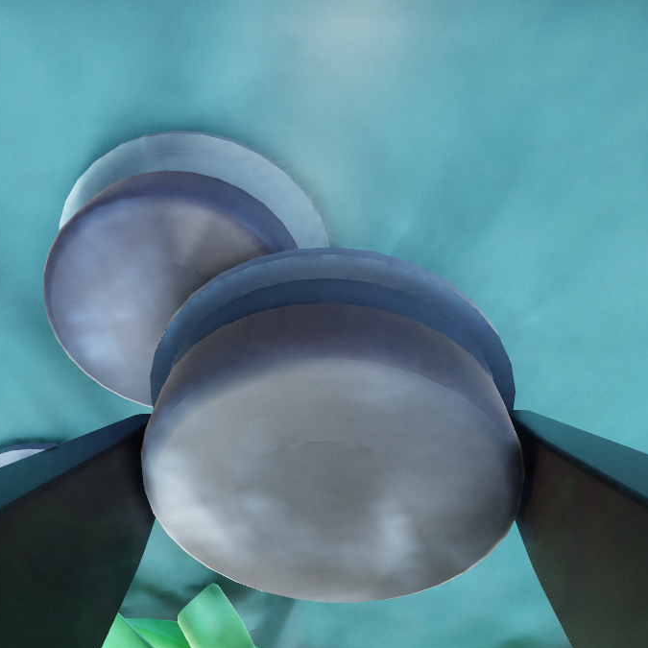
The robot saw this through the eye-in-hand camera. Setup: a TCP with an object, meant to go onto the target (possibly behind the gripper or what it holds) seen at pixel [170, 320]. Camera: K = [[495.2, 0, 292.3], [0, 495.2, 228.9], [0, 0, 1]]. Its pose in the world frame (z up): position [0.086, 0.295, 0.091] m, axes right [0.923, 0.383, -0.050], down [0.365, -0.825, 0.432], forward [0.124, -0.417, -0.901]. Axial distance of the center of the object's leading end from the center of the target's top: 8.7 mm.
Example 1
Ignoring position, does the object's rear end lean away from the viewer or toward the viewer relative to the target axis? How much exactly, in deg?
Away, 2°

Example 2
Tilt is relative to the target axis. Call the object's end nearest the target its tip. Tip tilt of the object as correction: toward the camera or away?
As correction, the tip should be tilted 2° away from the camera.

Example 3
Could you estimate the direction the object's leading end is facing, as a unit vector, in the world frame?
[0.00, 0.03, -1.00]

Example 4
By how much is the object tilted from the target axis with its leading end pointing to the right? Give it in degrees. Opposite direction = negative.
+1

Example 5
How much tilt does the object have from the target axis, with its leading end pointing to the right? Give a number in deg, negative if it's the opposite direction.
+1

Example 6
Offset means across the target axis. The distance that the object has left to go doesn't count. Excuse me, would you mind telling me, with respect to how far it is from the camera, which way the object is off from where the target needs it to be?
Too far from the camera

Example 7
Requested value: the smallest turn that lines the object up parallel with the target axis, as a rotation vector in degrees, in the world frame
[-2, 0, 0]

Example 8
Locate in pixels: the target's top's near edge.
[183, 201]

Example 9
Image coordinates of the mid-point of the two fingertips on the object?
[338, 432]

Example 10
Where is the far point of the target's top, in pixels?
[159, 414]

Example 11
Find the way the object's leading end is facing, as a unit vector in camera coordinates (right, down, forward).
[0.07, -0.46, 0.89]

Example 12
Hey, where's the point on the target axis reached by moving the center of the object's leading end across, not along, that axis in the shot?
[155, 353]

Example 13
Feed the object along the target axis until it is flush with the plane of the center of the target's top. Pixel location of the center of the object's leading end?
[327, 359]

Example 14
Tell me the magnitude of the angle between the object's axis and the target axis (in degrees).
2°
